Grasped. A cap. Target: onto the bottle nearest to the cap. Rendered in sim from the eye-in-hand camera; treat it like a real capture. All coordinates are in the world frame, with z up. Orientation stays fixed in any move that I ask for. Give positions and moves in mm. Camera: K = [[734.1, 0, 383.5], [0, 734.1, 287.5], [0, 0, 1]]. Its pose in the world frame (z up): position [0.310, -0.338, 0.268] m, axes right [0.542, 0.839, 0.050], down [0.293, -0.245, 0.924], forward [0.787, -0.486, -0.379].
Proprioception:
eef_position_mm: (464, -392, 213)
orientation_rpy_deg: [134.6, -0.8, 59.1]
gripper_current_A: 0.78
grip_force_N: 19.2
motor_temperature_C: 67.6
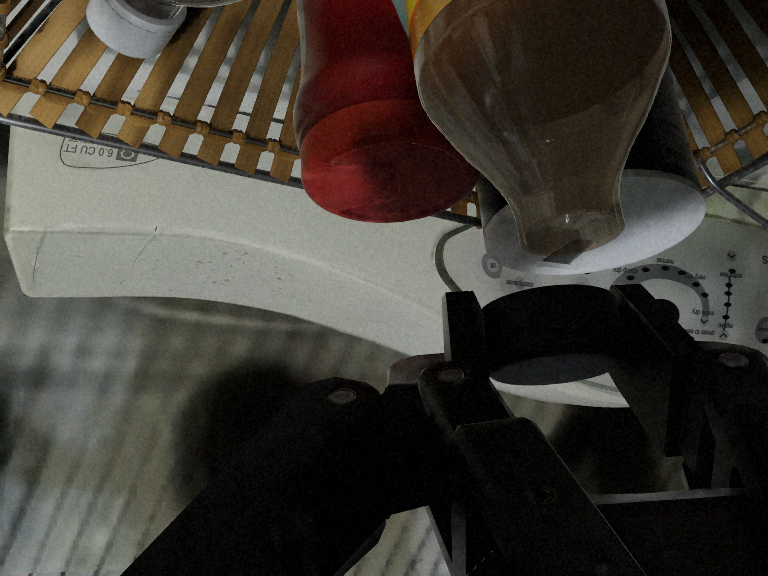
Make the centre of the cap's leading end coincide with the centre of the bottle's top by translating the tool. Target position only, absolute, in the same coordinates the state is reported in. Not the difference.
(484, -389, 188)
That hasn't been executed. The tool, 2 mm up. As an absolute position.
(464, -392, 215)
